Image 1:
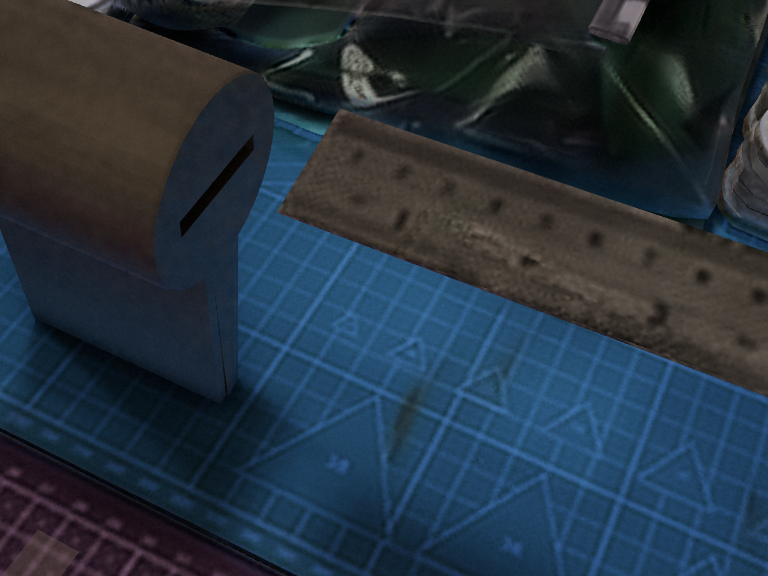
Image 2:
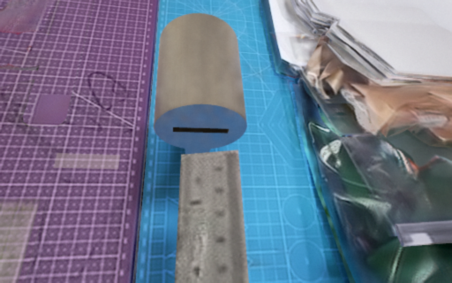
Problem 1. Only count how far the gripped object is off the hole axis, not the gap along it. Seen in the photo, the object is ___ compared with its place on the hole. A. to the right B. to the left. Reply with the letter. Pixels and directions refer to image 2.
A
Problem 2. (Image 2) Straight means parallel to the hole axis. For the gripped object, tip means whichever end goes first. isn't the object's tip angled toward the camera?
no
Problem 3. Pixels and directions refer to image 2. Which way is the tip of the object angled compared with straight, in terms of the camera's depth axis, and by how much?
Away from the camera, 5°
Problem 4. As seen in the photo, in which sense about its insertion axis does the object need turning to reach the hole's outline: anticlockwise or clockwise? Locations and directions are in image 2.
clockwise
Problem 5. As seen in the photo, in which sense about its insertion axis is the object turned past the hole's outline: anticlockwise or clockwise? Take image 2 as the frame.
anticlockwise
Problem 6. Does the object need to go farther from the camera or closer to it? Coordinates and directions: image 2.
Farther from the camera, by 15 mm.
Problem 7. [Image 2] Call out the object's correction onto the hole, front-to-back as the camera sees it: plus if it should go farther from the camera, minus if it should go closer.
+15 mm
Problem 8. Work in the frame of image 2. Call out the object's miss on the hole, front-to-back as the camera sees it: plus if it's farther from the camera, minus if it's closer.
-15 mm
